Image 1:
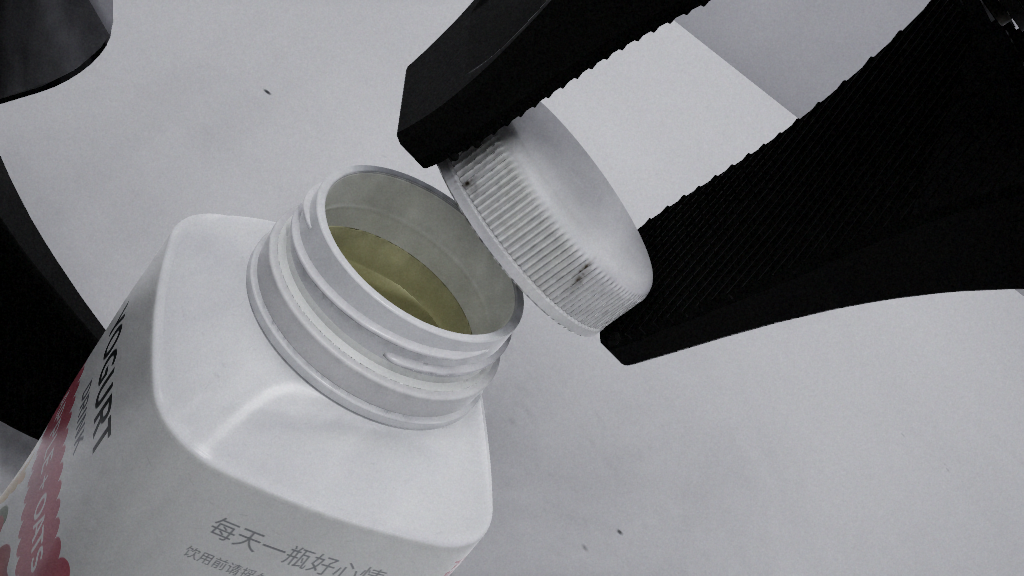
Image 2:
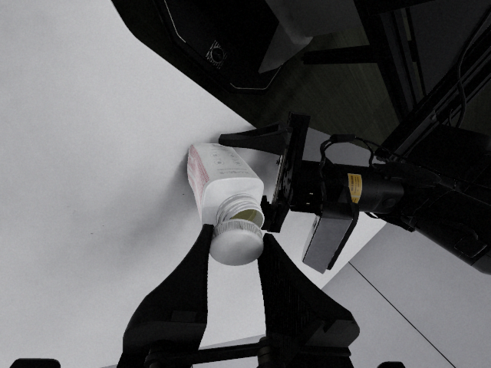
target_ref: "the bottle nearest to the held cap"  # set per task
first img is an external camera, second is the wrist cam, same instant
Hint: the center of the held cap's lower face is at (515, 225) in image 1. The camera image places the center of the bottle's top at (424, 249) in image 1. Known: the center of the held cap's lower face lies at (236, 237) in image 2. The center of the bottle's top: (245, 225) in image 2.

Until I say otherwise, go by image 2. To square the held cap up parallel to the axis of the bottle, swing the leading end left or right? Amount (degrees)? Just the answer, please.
Left, 19°
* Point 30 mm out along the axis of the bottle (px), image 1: (538, 99)
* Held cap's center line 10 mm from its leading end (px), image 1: (568, 186)
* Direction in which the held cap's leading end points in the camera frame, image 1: [-0.78, 0.57, 0.28]
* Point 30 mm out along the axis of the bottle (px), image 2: (261, 255)
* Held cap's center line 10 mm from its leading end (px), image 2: (236, 249)
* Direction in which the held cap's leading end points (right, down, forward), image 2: [-0.06, -0.55, 0.83]
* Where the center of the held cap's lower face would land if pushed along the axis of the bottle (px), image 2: (232, 229)
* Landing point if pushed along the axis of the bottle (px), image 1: (483, 265)
